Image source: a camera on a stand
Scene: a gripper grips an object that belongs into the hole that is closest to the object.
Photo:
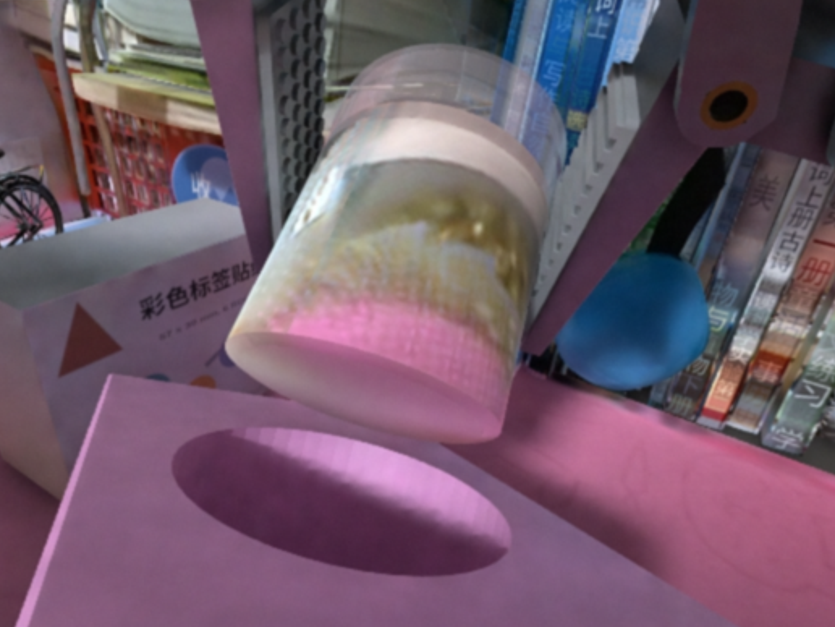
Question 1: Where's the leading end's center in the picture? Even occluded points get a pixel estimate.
(358, 401)

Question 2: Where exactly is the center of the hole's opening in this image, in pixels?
(346, 480)

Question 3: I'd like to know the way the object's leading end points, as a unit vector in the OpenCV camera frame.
[-0.28, 0.86, -0.44]

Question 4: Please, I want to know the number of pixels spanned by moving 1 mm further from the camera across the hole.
2.0

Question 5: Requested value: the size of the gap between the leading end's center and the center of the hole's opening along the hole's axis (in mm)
11.5

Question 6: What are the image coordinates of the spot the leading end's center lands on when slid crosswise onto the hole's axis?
(364, 411)

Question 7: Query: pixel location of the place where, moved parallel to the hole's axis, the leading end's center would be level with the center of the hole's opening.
(342, 464)

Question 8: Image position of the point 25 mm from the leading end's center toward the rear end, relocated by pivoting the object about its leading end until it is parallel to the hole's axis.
(391, 268)

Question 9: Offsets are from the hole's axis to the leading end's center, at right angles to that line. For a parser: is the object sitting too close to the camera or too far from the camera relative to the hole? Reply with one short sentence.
It is too far from the camera.

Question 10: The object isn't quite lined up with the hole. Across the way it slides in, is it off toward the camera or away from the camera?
away

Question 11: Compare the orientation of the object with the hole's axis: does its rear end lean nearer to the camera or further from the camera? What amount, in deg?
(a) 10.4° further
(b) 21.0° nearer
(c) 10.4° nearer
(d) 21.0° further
d

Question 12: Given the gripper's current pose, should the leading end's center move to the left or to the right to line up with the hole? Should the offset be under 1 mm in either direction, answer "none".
right

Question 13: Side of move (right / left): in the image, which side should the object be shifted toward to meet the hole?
Right
